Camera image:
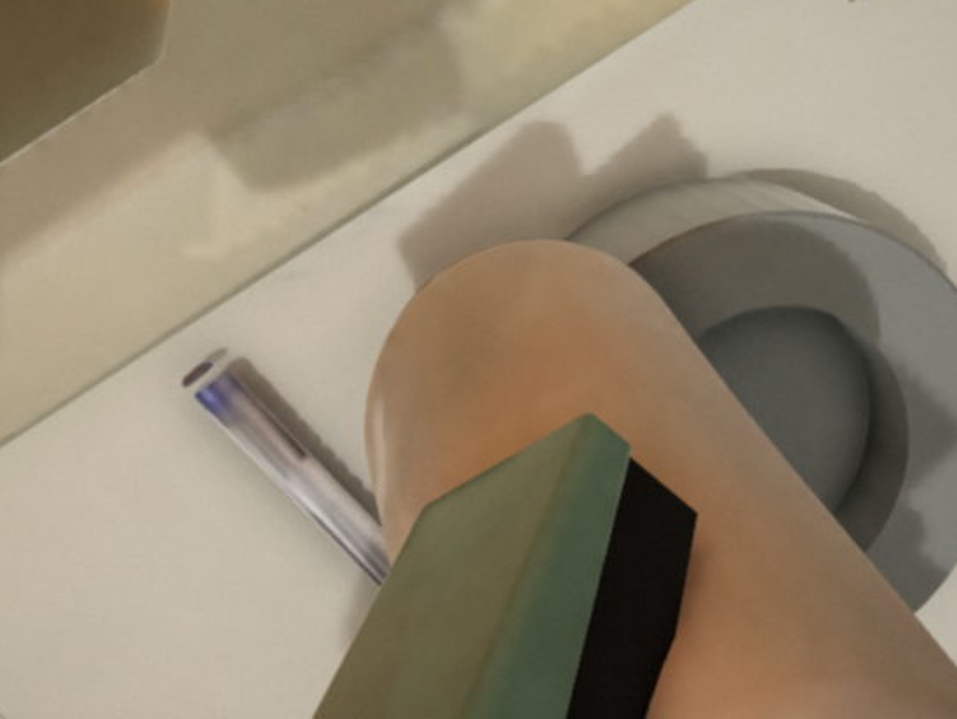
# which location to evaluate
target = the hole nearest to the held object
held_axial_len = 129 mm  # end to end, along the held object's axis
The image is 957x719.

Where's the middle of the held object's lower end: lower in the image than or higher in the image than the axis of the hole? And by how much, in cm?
higher, 1.6 cm
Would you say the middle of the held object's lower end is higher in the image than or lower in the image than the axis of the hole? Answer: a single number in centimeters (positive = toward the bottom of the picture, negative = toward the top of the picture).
-1.6
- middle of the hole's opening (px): (766, 464)
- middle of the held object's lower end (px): (522, 396)
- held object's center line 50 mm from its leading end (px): (589, 533)
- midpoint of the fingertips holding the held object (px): (763, 672)
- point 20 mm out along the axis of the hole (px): (812, 514)
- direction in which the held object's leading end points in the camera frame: [-0.18, -0.26, 0.95]
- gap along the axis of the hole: 0.3 cm
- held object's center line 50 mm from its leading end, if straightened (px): (590, 533)
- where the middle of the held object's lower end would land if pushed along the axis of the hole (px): (519, 391)
